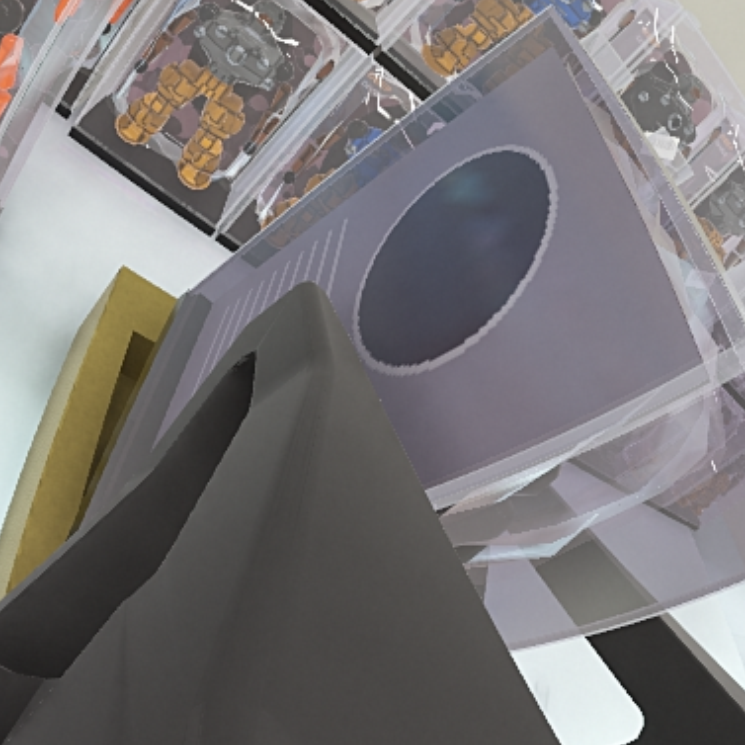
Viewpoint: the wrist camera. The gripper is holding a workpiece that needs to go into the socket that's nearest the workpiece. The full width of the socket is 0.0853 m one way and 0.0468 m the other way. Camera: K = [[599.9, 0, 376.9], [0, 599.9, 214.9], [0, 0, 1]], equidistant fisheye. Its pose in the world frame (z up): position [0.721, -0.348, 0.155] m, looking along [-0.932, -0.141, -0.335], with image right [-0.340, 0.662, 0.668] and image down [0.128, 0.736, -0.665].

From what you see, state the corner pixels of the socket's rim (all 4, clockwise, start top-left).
(133, 330), (267, 404), (257, 680), (52, 620)
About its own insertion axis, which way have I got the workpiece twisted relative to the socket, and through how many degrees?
Clockwise, through 5.2 degrees.
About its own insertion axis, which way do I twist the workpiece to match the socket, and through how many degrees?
Counterclockwise, through 5.2 degrees.
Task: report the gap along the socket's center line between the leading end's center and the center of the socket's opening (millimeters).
9.5 mm
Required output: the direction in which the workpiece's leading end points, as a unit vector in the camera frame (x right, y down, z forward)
[-0.73, 0.53, 0.44]
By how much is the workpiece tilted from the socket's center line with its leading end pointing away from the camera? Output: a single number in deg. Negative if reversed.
5.3
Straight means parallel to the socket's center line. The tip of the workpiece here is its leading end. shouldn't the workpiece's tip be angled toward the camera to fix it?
yes
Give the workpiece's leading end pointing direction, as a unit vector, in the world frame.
[-0.09, -0.16, -0.98]
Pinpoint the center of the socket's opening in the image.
(181, 492)
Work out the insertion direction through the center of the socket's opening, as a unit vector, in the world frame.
[0.00, 0.00, -1.00]
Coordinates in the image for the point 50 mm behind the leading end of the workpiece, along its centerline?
(352, 406)
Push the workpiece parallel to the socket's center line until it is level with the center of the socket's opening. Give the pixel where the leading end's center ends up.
(179, 492)
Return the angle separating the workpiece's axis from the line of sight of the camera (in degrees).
36.6 deg
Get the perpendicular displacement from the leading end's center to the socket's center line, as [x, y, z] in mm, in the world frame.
[-0.5, 0.2, 0.0]
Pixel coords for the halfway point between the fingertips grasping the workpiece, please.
(393, 392)
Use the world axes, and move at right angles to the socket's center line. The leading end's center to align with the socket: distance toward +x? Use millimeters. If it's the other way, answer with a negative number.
-0.5
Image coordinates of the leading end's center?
(198, 477)
